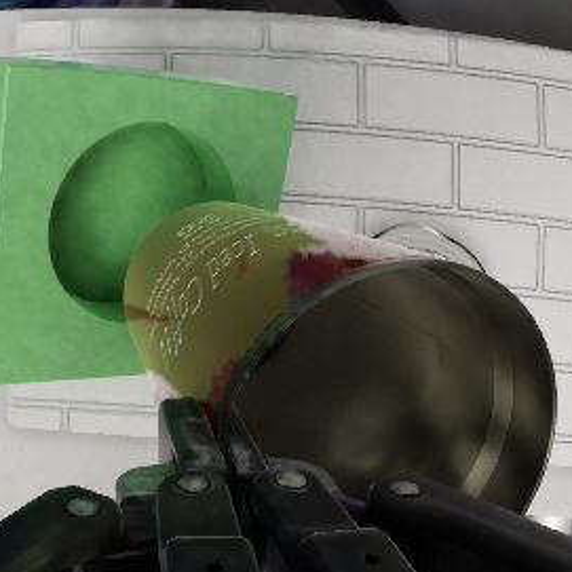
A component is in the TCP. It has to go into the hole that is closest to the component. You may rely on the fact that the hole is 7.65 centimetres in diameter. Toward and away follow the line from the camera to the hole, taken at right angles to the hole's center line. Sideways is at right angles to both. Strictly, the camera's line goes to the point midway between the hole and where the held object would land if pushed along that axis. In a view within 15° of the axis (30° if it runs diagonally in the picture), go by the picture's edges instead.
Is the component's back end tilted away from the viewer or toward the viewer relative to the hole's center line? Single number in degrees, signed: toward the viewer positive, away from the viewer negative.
+17

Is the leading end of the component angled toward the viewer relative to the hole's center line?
No

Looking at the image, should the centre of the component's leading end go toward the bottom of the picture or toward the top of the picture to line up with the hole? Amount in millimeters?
Up, 8 mm

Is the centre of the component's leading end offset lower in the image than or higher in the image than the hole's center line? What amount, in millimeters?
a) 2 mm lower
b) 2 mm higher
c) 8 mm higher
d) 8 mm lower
d

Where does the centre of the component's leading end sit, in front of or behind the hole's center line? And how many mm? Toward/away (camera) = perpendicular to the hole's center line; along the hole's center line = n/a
Behind, 31 mm

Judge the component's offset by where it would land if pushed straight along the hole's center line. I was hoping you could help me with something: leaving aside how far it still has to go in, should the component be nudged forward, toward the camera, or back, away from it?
forward
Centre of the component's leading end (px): (214, 293)
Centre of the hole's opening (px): (147, 225)
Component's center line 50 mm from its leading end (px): (259, 333)
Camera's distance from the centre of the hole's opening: 29.2 cm
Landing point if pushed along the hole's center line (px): (193, 279)
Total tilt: 17°
